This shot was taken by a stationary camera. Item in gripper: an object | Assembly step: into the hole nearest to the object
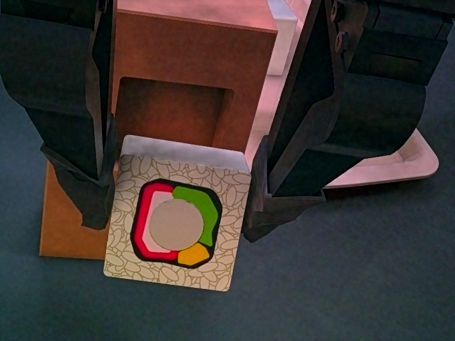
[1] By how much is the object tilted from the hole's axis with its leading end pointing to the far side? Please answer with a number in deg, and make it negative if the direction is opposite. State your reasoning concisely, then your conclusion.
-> If it were straight, the object would be seen about 40° from end-on
It's seen about 20° from end-on
Its back end leans 40 - 20 = 20° to the near side, so its leading end points to the far side
=> 20
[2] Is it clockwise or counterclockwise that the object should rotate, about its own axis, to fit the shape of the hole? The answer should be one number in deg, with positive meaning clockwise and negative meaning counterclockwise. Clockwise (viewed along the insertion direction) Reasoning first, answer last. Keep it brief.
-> Across its leading end, its midline runs from (116, 191) to (234, 208)
Matched to the hole, that would run from (116, 191) to (234, 207)
So it's rolled about 0°
=> 0
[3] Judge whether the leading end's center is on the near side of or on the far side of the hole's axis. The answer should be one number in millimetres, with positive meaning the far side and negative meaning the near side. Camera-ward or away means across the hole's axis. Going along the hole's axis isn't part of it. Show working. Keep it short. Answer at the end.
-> Leading end at (175, 199), hole at (169, 130)
Gap along the axis ≈ 33.6 mm
Pushed straight in, it lands at (168, 137)
Its miss has a component of 7.1 px to the far side
Scale that way ≈ 2.38 px/mm
Offset = 7.1 / 2.38 = 3.0 mm
=> 3.0
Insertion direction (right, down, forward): [-0.12, -0.61, 0.78]
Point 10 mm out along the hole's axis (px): (171, 147)
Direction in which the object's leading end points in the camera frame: [-0.08, -0.30, 0.95]
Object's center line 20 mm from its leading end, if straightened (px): (180, 243)
